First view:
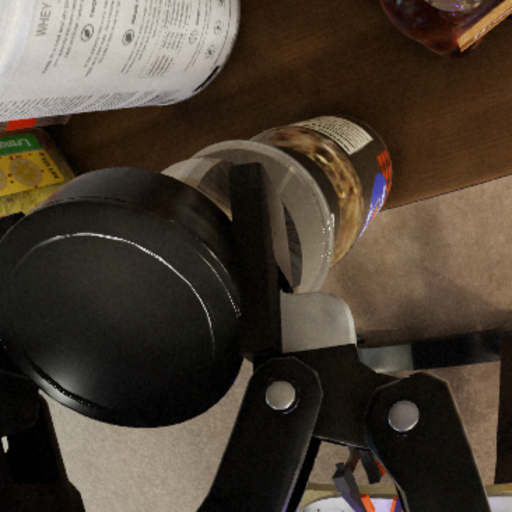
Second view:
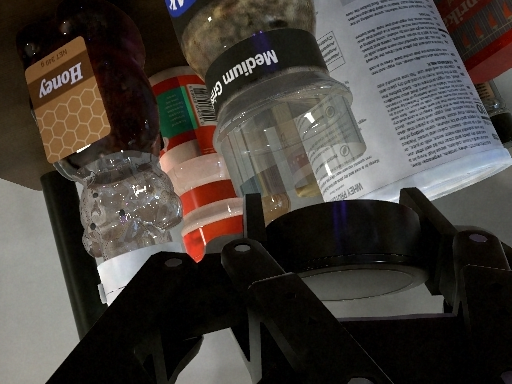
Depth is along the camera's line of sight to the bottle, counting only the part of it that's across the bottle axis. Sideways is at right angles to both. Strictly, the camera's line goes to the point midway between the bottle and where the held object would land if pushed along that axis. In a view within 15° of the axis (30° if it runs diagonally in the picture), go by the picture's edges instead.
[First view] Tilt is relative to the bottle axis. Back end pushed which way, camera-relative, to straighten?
Away from the camera.
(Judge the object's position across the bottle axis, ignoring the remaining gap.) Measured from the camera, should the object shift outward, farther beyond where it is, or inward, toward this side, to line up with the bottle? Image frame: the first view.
Inward
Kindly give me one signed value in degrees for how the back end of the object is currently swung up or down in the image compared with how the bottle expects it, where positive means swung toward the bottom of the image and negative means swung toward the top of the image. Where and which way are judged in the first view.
+17.3°
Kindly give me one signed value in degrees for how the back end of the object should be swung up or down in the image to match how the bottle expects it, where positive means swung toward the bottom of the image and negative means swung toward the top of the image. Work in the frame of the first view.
-17.3°
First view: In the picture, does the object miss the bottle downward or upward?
It misses upward in the picture.
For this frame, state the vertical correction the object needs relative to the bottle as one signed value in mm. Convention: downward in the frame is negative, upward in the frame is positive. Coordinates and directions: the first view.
-3 mm
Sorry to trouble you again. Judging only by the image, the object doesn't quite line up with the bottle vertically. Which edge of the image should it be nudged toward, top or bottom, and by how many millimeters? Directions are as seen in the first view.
Bottom, 3 mm
